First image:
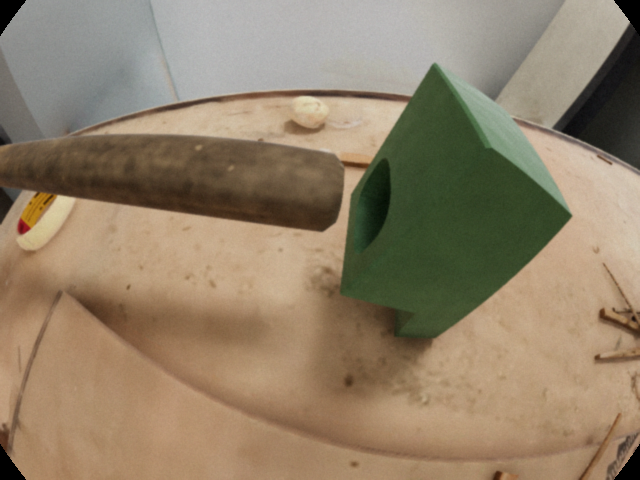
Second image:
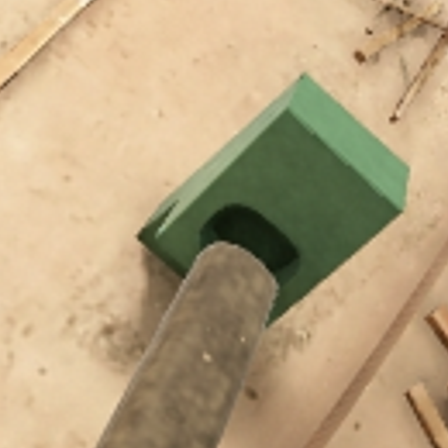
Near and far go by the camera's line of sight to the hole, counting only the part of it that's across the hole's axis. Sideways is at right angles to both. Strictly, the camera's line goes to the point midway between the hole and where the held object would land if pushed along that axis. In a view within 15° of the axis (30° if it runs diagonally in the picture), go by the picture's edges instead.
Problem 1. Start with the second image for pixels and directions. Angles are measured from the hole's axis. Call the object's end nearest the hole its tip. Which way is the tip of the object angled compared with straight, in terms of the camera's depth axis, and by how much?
Toward the camera, 11°

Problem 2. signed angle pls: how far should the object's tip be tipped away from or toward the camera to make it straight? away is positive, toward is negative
+11°
